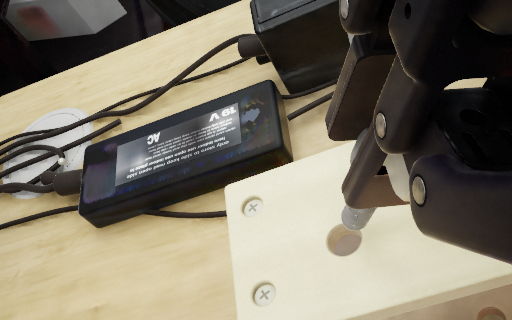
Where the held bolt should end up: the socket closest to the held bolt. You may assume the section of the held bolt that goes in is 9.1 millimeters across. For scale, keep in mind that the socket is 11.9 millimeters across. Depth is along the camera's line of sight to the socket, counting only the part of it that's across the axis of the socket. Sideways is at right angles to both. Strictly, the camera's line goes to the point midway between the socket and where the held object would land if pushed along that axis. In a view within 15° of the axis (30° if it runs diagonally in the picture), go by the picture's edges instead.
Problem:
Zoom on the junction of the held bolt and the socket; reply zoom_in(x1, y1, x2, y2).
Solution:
zoom_in(300, 170, 430, 300)
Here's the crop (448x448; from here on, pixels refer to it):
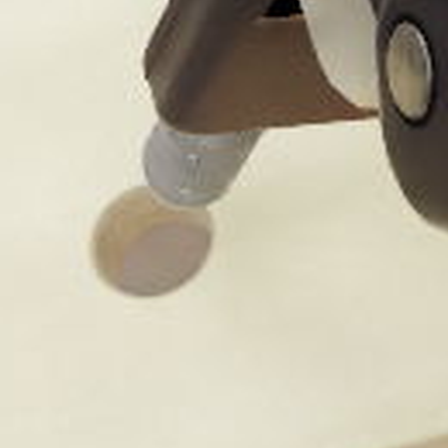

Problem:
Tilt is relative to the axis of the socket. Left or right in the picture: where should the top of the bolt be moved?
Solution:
Left
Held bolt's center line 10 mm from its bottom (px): (200, 141)
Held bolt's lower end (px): (177, 182)
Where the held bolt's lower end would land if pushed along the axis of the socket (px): (201, 224)
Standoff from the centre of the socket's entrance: 9.0 mm
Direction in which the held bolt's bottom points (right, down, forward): [-0.08, 0.48, 0.87]
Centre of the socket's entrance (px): (150, 239)

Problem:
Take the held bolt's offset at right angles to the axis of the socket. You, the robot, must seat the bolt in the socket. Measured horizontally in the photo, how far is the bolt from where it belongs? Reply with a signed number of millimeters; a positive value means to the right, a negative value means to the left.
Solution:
+5.2 mm

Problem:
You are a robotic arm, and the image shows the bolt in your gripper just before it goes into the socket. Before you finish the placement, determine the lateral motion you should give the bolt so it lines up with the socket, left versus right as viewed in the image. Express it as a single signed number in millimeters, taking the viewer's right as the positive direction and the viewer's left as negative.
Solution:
-5.2 mm

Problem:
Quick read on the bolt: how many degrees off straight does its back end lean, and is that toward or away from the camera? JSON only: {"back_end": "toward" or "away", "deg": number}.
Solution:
{"back_end": "toward", "deg": 18}

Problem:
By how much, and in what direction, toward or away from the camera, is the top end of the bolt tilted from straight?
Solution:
18° toward the camera
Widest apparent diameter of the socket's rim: 119 px
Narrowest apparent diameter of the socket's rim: 103 px
